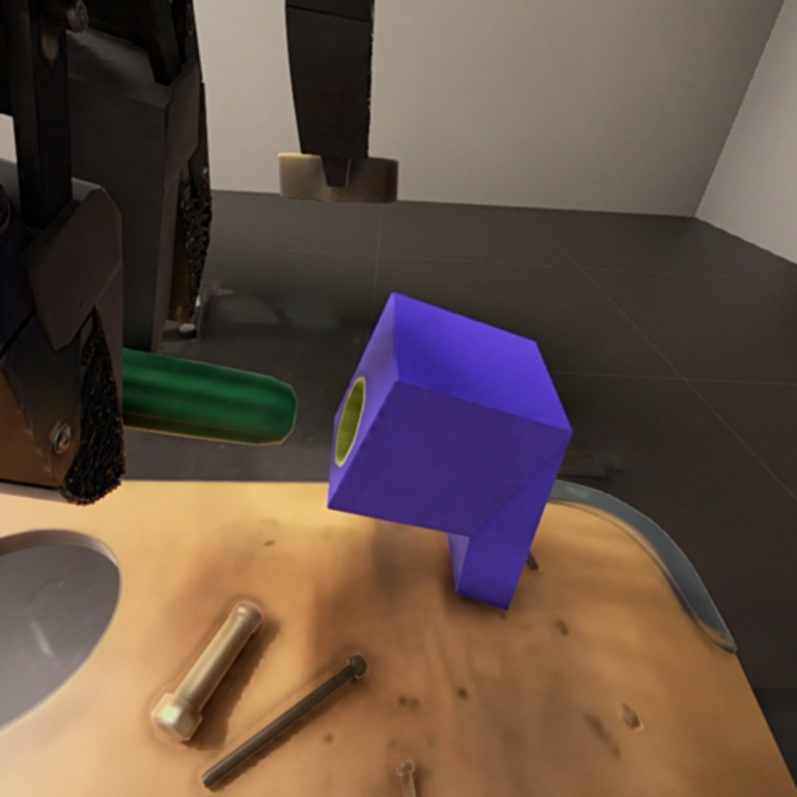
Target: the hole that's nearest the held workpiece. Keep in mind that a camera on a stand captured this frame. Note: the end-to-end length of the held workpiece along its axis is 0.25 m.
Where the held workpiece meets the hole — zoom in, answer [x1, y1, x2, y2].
[0, 250, 400, 650]
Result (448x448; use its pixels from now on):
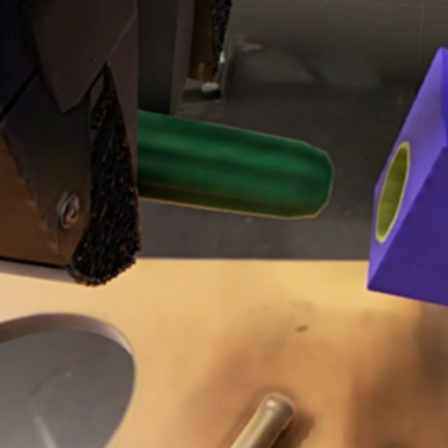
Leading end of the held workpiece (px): (331, 186)
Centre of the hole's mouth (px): (391, 191)
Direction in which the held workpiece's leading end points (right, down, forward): [0.97, 0.17, 0.19]
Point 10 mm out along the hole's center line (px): (358, 182)

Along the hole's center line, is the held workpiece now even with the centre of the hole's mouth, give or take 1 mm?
No
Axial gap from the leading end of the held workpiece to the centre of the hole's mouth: 16.3 mm
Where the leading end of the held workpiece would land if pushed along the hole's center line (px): (384, 199)

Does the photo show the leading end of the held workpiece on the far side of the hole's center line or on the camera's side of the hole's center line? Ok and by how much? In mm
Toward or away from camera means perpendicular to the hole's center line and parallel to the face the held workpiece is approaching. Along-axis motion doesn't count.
Far side, 7.0 mm

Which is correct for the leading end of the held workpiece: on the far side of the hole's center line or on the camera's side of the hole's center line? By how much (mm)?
Far side, 7.0 mm

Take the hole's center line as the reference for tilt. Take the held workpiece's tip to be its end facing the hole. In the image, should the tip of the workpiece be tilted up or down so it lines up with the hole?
down

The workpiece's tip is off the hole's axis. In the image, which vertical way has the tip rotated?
Up

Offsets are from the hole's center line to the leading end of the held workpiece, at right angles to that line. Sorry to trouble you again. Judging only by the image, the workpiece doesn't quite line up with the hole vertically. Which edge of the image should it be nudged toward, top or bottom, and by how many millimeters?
Top, 2.8 mm

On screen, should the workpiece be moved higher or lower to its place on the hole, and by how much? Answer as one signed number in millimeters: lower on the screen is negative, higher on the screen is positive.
+2.8 mm

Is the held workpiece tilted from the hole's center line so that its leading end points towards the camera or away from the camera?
Towards

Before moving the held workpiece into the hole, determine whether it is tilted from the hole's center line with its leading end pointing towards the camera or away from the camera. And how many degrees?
Towards, 6.0°
